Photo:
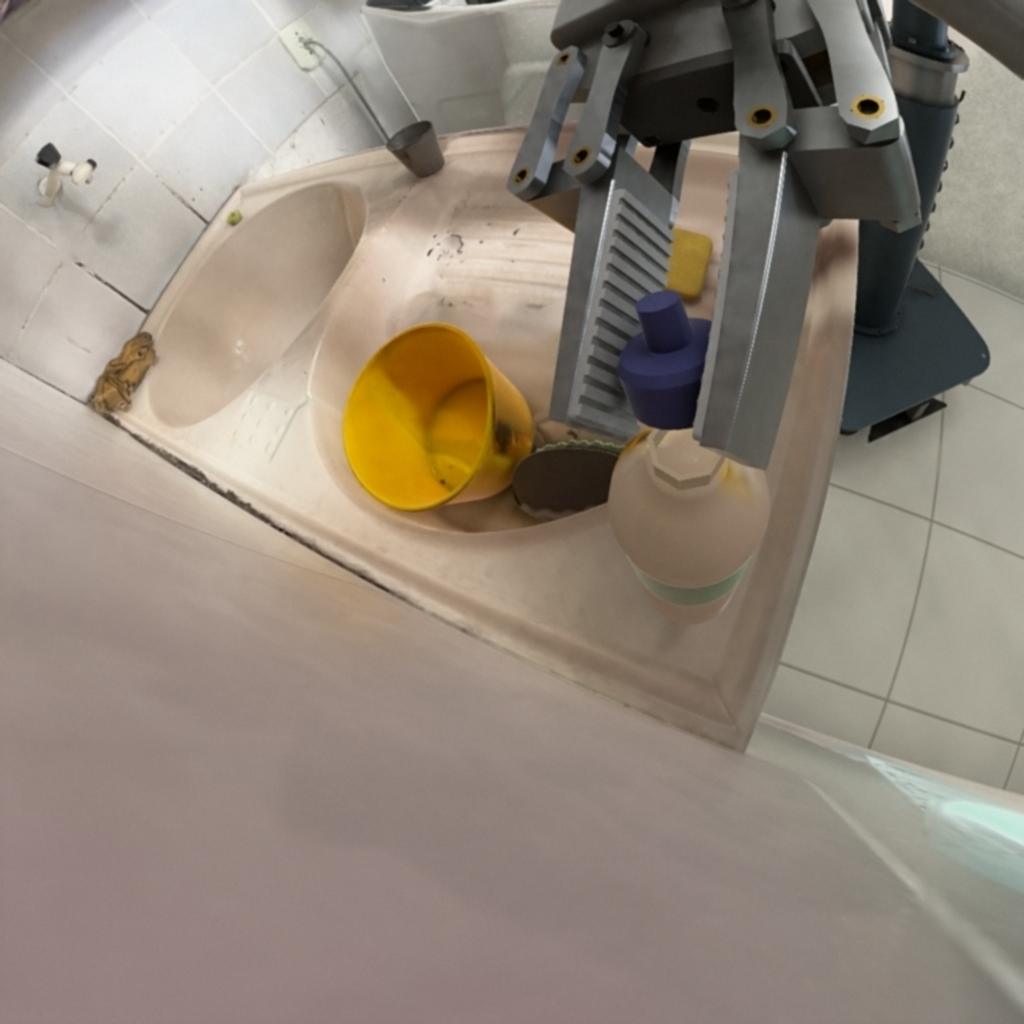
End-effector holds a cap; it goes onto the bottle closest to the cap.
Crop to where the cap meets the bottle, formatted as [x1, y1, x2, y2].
[530, 260, 820, 550]
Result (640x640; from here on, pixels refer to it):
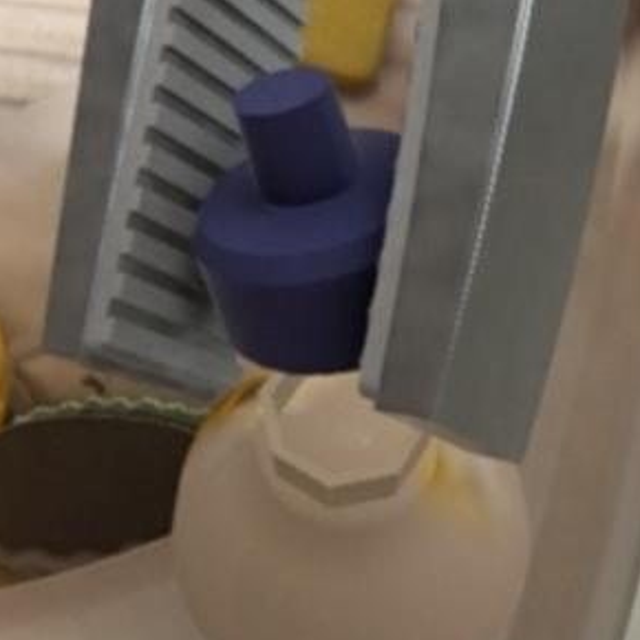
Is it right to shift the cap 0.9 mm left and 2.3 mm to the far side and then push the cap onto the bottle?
No. That move goes the wrong way. Tilt the cap's tail end 10° right and 24° to the near side, pivoting on its bottom. Shift the cap 0.9 mm left and 2.3 mm to the near side. Then guide it straight on.
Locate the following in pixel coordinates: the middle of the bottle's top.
(344, 404)
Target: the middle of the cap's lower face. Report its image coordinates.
(345, 292)
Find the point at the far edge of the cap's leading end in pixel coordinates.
(348, 223)
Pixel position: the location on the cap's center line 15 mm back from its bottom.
(303, 158)
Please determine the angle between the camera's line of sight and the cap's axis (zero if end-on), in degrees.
56
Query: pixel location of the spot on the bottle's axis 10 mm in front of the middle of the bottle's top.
(341, 363)
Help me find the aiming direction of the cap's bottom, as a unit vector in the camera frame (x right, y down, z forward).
[0.43, 0.66, 0.62]
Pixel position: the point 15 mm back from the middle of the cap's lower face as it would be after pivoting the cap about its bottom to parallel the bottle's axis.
(337, 201)
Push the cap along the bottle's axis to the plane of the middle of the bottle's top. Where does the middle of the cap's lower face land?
(351, 385)
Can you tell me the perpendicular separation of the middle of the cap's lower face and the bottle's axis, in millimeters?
2.5
